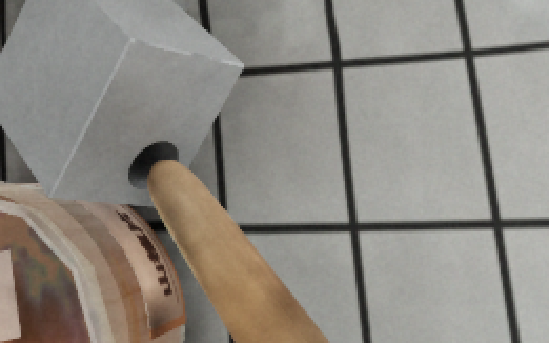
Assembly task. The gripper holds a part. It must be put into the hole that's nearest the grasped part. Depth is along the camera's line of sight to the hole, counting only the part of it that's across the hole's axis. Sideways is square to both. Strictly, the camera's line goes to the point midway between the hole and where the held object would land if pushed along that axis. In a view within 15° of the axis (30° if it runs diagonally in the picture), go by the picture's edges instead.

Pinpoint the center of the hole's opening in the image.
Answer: (153, 165)
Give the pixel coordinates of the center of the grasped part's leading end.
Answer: (161, 170)
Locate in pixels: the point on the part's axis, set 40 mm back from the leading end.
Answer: (234, 276)
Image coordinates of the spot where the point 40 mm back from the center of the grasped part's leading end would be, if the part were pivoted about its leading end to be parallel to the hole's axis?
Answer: (257, 285)
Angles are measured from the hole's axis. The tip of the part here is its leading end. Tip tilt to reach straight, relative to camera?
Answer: 11° toward the camera.
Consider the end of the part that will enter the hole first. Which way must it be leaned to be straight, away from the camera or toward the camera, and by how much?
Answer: Toward the camera, 11°
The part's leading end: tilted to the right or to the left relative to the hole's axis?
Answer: Right
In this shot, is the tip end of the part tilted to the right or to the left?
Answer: It's tilted to the right.
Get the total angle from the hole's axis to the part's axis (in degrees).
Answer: 11 degrees
